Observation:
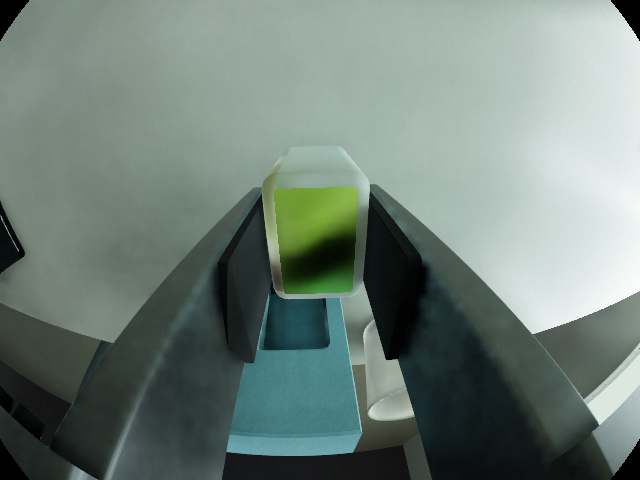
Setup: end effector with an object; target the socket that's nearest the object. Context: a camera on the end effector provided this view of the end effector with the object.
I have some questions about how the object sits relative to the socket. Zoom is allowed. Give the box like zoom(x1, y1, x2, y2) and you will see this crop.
zoom(130, 110, 480, 460)
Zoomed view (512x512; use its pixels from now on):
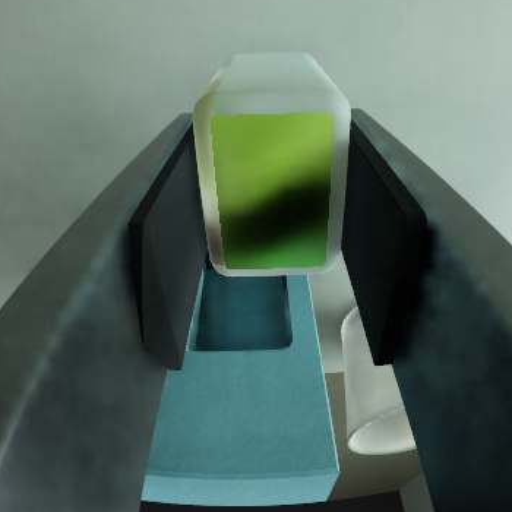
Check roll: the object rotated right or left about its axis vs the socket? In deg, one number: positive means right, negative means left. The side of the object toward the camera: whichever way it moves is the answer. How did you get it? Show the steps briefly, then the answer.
Across its leading end, its midline runs from [226, 215] to [319, 212]
Matched to the socket, that would run from [226, 216] to [319, 212]
So it's rolled about 1° left
Answer: -1
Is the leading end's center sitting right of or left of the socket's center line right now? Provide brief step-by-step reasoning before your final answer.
Leading end at [273, 214], socket at [236, 276]
Gap along the axis ≈ 29.6 mm
Pushed straight in, it lands at [274, 284]
Its miss has a component of 38.0 px right
Scale that way ≈ 2.86 px/mm
Offset = 38.0 / 2.86 = 13.3 mm
Answer: Right
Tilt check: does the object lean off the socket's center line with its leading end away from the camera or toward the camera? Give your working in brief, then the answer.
If it were straight, the object would be seen about 55° from end-on
It's seen about 58° from end-on
Its tail end leans 58 - 55 = 3° away from the camera, so its leading end points toward the camera
Answer: Toward
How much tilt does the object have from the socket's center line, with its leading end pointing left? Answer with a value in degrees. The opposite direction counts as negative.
0
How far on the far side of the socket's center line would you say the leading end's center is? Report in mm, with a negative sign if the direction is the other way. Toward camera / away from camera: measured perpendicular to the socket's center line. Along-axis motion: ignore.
-5.3
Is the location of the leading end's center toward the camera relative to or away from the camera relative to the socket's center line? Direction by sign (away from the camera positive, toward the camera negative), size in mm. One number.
-5.3
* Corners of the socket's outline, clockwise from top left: [197, 224], [280, 221], [293, 348], [175, 351]
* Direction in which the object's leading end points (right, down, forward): [0.02, 0.88, 0.47]
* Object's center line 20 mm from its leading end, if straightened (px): [271, 153]
